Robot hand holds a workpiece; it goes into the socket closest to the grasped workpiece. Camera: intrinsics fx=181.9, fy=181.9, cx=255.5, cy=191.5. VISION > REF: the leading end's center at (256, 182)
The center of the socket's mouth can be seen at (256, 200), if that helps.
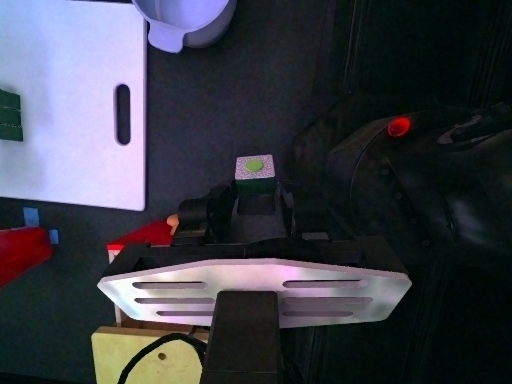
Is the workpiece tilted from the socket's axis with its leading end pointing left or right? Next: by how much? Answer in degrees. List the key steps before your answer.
Leading end at (256, 182)
20 mm back along its center line: (254, 167)
If it were straight, that would be at (256, 167)
The difference has a component of 1.1 px left
At about 1.02 px/mm, that's 1.1 / 1.02 = 1.1 mm
Its back end leans asin(1.1 / 20) = 3° that way, so its leading end points right
Answer: Right, 3 deg
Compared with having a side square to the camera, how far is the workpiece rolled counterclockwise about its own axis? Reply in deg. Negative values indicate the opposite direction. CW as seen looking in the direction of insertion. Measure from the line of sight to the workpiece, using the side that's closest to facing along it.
-3
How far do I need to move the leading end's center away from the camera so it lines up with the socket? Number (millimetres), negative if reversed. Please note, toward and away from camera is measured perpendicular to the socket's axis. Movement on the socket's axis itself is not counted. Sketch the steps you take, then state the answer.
Leading end at (256, 182), socket at (256, 200)
Gap along the axis ≈ 23.4 mm
Pushed straight in, it lands at (257, 198)
Its miss has a component of 2.1 px away from the camera
Scale that way ≈ 0.63 px/mm
Offset = 2.1 / 0.63 = 3.3 mm
Answer: -3.3
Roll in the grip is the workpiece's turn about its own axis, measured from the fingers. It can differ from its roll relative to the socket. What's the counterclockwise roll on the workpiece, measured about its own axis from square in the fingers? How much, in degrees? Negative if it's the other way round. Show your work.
Across its leading end, its midline runs from (239, 184) to (274, 181)
Square in the fingers, that would run from (239, 183) to (274, 181)
So it's rolled about 2° counterclockwise
Answer: 2
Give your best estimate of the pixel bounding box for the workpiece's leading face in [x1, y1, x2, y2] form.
[238, 170, 276, 196]
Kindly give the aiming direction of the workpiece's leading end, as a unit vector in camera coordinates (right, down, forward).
[0.09, 0.73, 0.68]
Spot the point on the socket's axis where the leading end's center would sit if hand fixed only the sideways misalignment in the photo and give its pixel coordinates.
(256, 184)
